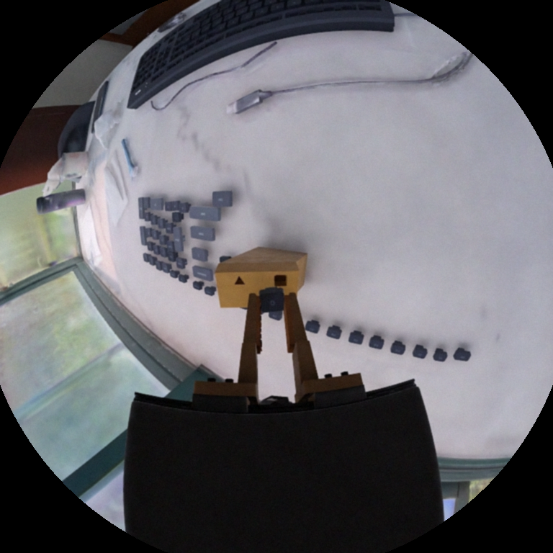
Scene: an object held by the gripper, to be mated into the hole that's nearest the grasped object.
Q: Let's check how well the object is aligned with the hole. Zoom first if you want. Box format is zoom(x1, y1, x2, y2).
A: zoom(230, 240, 330, 340)
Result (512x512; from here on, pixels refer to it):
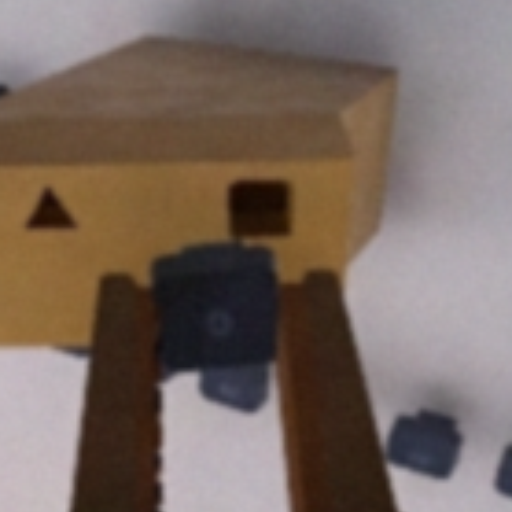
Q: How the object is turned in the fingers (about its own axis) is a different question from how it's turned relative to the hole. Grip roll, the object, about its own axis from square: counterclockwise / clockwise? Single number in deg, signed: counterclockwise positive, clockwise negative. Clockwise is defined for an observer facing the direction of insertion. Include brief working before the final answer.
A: Across its leading end, its midline runs from (182, 273) to (246, 266)
Square in the fingers, that would run from (182, 270) to (246, 269)
So it's rolled about 7° counterclockwise
Answer: 7
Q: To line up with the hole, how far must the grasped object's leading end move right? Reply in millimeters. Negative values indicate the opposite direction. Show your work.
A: Leading end at (214, 270), hole at (261, 210)
Gap along the axis ≈ 17.3 mm
Pushed straight in, it lands at (208, 205)
Its miss has a component of 51.7 px left
Scale that way ≈ 6.78 px/mm
Offset = 51.7 / 6.78 = 7.6 mm
Answer: 7.6
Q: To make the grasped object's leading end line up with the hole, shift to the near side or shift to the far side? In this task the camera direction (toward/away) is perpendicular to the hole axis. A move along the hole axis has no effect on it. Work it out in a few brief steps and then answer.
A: Leading end at (214, 270), hole at (261, 210)
Gap along the axis ≈ 17.3 mm
Pushed straight in, it lands at (208, 205)
Its miss has a component of 11.9 px to the near side
Scale that way ≈ 5.85 px/mm
Offset = 11.9 / 5.85 = 2.0 mm
Answer: far side
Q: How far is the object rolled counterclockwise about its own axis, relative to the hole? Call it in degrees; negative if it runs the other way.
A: 6
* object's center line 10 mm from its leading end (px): (218, 314)
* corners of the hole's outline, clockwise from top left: (229, 182), (294, 181), (292, 236), (228, 238)
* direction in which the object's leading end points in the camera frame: [-0.07, -0.49, 0.87]
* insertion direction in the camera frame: [-0.07, -0.48, 0.87]
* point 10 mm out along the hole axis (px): (267, 245)
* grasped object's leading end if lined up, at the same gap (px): (273, 274)
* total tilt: 0 degrees
